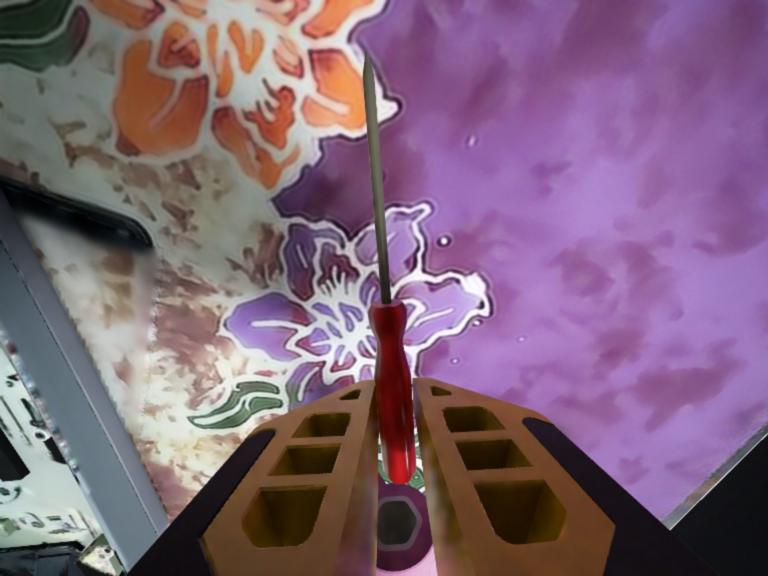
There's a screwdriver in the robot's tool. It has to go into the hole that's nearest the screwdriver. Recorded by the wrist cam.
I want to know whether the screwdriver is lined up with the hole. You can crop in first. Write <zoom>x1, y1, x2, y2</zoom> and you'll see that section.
<zoom>260, 296, 540, 576</zoom>
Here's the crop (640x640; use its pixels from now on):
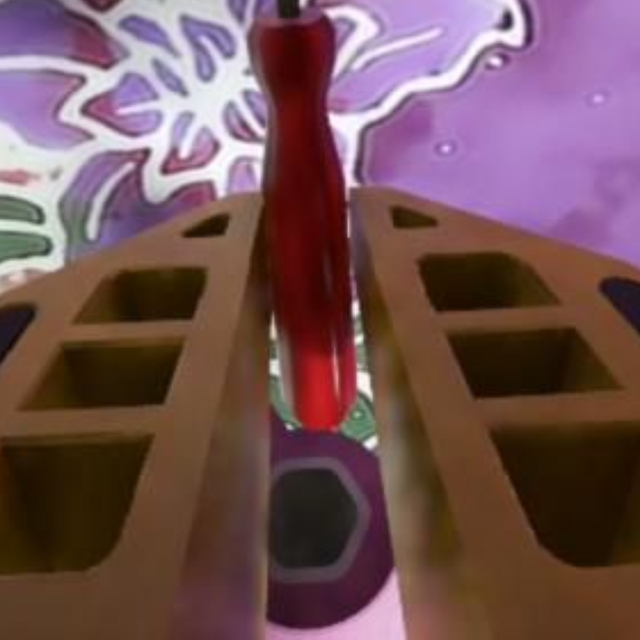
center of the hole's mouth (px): (307, 515)
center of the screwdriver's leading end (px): (321, 410)
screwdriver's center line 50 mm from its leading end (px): (294, 77)
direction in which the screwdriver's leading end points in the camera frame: [0.08, 0.97, 0.22]
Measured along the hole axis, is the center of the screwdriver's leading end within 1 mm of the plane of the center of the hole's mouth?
no
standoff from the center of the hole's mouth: 18.3 mm
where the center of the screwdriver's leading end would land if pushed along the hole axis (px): (330, 501)
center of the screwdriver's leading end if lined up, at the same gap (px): (296, 422)
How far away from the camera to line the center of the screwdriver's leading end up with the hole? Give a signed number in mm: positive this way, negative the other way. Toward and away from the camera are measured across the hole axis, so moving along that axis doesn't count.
-1.4
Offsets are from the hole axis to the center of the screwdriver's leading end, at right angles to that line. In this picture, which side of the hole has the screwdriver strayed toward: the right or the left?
It has strayed toward the right.
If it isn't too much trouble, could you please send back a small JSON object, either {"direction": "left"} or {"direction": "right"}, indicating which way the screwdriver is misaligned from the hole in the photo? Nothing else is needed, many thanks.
{"direction": "right"}
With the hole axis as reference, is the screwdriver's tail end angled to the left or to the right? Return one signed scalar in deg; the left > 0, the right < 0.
-1
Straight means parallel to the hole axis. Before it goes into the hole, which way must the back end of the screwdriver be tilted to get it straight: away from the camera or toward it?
The back end must be tilted 5° toward the camera.
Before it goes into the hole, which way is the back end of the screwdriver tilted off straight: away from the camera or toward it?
The back end is tilted 5° away from the camera.
